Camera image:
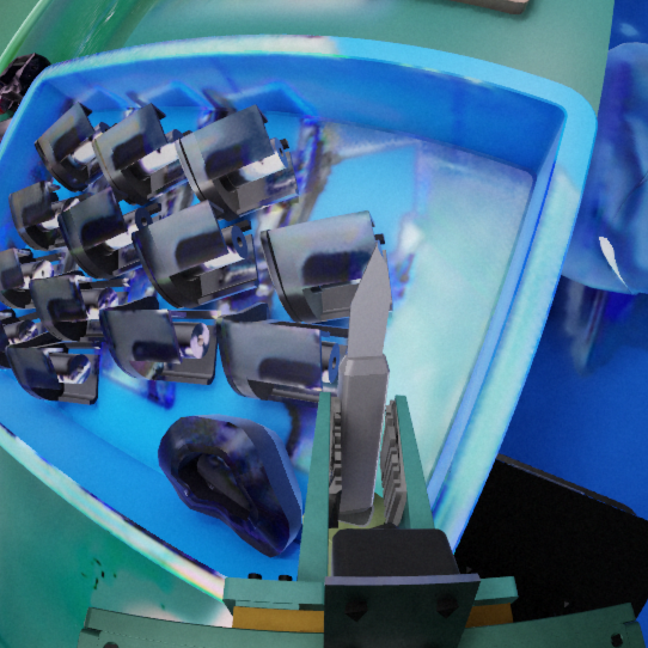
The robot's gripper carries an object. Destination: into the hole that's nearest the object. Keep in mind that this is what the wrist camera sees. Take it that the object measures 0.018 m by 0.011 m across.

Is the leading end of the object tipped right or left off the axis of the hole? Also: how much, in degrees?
0°
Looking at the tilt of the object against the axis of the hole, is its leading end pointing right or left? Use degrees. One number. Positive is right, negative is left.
0
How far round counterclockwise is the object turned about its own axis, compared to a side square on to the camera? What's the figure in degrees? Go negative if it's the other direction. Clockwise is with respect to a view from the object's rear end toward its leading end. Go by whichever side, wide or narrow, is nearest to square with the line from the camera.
20
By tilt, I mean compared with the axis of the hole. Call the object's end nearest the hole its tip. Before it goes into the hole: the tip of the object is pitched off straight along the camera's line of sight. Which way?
Toward the lens
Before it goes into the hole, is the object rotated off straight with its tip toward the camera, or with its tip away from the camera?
It's rotated with its tip toward the camera.
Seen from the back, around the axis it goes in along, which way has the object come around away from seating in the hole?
Counterclockwise
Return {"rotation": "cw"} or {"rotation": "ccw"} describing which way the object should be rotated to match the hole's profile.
{"rotation": "cw"}
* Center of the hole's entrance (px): x=347, y=509
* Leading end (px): x=351, y=507
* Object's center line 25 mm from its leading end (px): x=355, y=465
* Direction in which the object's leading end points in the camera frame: [-0.08, 0.84, 0.54]
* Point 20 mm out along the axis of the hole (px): x=350, y=479
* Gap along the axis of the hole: 3.1 mm
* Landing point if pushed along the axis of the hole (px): x=351, y=511
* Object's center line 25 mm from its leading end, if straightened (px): x=355, y=467
